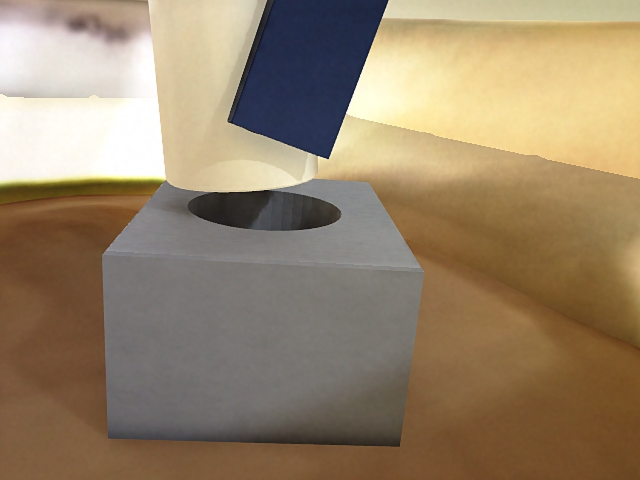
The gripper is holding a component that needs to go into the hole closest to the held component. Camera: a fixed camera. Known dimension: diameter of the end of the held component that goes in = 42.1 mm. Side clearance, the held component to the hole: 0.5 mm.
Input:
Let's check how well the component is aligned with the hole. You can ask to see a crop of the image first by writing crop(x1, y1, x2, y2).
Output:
crop(30, 0, 400, 370)
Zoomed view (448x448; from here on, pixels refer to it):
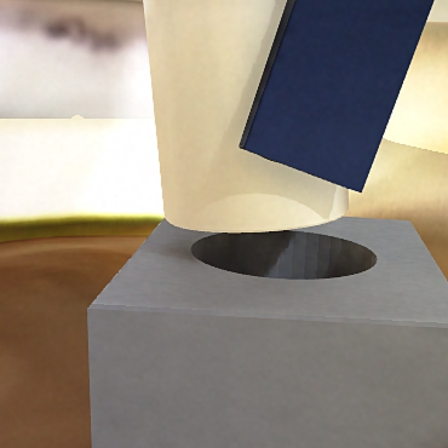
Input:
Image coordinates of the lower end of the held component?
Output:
(257, 214)
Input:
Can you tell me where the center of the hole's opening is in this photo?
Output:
(285, 251)
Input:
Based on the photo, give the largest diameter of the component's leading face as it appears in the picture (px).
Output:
184 px
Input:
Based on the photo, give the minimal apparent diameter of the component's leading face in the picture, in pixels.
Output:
34 px
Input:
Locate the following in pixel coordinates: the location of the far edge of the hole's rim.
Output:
(284, 230)
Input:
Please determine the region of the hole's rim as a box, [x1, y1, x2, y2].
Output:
[190, 229, 376, 279]
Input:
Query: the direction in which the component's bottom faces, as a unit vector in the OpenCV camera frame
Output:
[0.02, 0.96, 0.29]
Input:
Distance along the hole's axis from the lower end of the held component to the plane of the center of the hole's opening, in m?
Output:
0.0082 m
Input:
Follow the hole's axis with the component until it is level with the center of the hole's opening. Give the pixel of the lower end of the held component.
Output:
(256, 248)
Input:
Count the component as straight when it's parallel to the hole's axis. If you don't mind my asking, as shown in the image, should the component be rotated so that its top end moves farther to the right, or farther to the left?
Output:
Its top end should move 6° farther to the right.
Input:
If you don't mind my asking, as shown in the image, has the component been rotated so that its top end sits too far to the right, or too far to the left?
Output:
Its top end sits 6° too far to the left.
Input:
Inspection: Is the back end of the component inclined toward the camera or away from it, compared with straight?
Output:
The back end is inclined 2° away from the camera.
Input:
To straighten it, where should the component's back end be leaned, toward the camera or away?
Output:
It should be leaned toward the camera.
